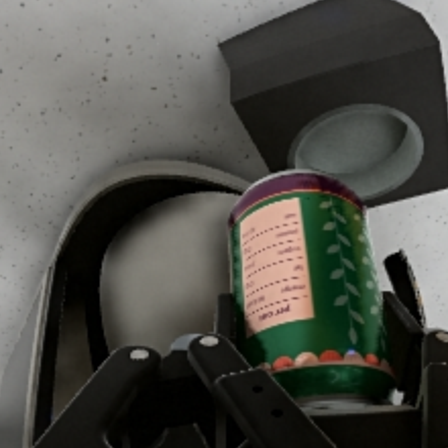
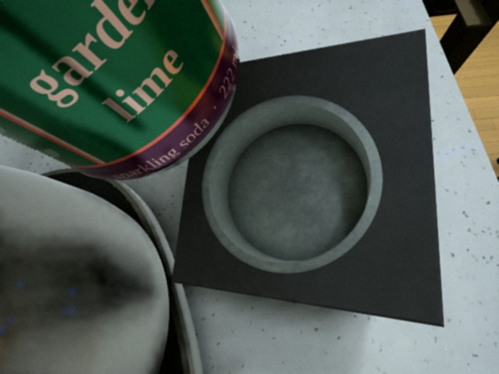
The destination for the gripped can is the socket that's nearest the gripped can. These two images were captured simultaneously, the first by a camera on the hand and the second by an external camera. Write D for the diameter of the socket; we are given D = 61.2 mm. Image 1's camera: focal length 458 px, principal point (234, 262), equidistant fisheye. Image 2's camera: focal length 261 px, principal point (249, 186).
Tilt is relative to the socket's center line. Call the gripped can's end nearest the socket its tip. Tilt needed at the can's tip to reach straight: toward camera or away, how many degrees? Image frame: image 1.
Toward, 5°
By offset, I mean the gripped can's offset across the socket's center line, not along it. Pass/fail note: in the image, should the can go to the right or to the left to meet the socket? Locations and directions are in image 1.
To the right
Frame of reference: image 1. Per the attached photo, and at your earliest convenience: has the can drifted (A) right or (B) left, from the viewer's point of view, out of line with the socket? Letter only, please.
B
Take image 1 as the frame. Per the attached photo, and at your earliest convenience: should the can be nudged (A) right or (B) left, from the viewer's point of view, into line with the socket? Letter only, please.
A
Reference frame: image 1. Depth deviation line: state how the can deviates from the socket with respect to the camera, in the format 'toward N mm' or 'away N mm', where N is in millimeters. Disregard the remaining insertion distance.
toward 11.5 mm
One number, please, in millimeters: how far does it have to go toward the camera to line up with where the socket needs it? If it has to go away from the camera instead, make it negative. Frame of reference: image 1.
-11.5 mm
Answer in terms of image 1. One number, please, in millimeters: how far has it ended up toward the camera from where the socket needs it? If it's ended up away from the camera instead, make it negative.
+11.5 mm
